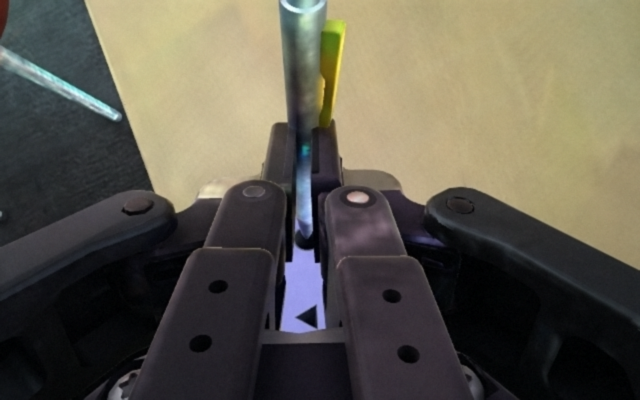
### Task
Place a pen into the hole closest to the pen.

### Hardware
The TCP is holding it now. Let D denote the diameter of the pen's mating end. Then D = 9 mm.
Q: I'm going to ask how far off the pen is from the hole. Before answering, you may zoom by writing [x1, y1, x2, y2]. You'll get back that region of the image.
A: [250, 180, 350, 280]
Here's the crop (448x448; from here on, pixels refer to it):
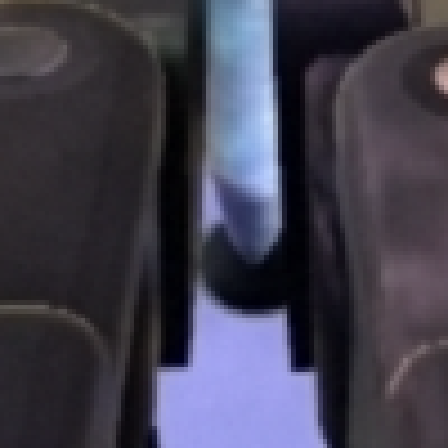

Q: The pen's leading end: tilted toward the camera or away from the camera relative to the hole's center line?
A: away

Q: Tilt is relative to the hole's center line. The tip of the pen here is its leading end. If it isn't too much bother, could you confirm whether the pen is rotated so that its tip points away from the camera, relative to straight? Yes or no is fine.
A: Yes

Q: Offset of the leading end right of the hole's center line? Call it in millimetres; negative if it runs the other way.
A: 0

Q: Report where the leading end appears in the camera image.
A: x=254, y=261

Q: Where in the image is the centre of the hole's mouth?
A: x=256, y=262

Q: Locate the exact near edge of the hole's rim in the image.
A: x=255, y=314

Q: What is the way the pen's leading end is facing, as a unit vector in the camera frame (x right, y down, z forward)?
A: [-0.02, 0.42, 0.91]

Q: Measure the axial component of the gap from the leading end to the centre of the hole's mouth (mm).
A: 1

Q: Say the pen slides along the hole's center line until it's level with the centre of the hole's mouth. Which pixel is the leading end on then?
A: x=253, y=267
